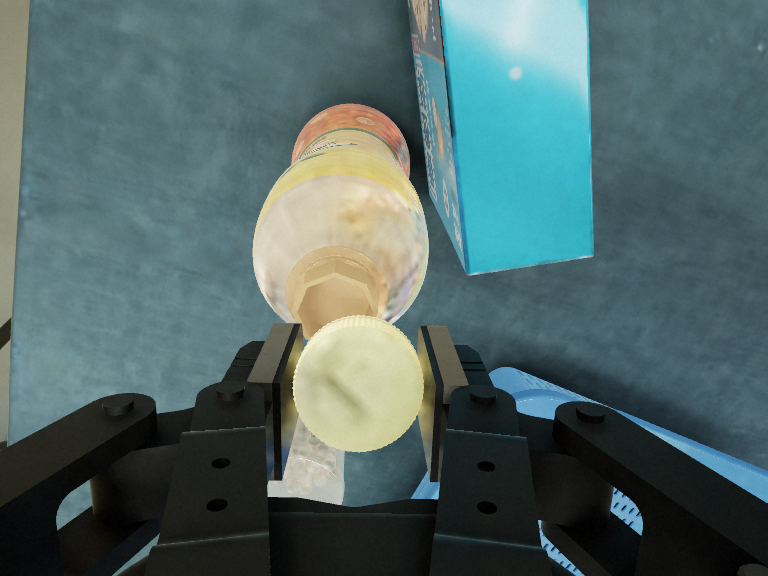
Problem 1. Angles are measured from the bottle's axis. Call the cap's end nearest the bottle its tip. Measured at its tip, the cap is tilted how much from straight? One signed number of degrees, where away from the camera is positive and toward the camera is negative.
+19.8°
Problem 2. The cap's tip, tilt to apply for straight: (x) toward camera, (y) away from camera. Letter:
x
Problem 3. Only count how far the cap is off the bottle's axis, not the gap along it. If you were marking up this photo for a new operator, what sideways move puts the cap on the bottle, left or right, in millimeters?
Left, 6.7 mm
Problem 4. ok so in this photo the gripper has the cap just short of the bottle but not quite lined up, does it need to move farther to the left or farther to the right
farther to the left
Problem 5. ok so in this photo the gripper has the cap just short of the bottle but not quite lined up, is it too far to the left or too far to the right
too far to the right
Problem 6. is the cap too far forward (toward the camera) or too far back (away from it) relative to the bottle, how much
too far back, 1.7 mm
